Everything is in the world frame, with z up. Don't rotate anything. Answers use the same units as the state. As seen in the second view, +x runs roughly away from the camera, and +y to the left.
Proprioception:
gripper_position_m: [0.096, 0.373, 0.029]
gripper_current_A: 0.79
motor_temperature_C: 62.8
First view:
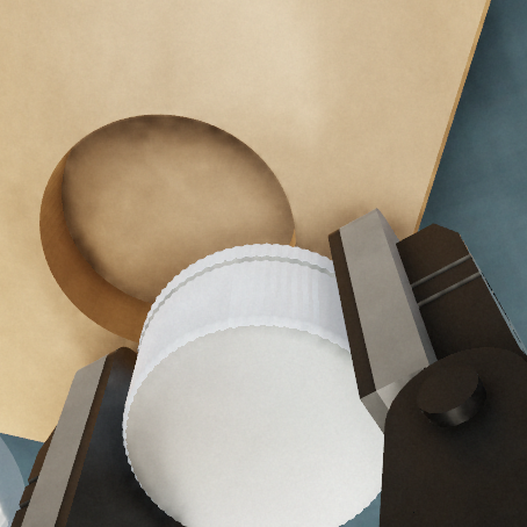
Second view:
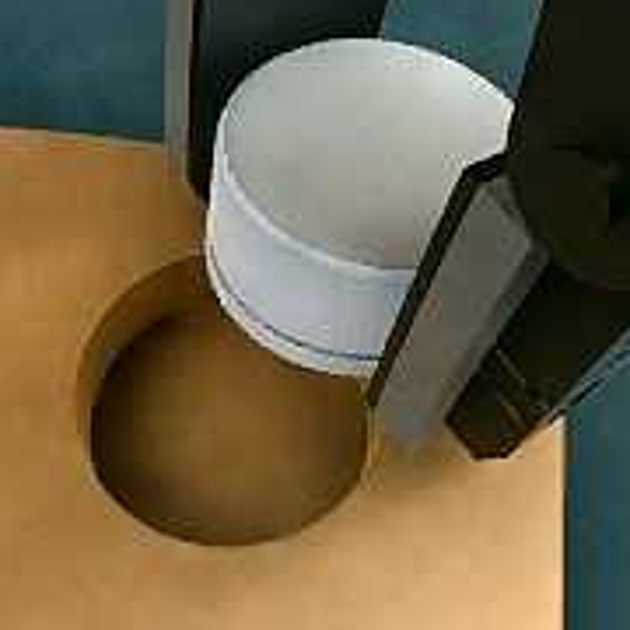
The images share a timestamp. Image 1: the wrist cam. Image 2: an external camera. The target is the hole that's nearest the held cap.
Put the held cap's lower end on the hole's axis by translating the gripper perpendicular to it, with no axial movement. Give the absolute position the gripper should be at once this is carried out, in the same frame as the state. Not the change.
[0.080, 0.383, 0.029]
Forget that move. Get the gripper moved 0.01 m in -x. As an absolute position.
[0.086, 0.373, 0.029]
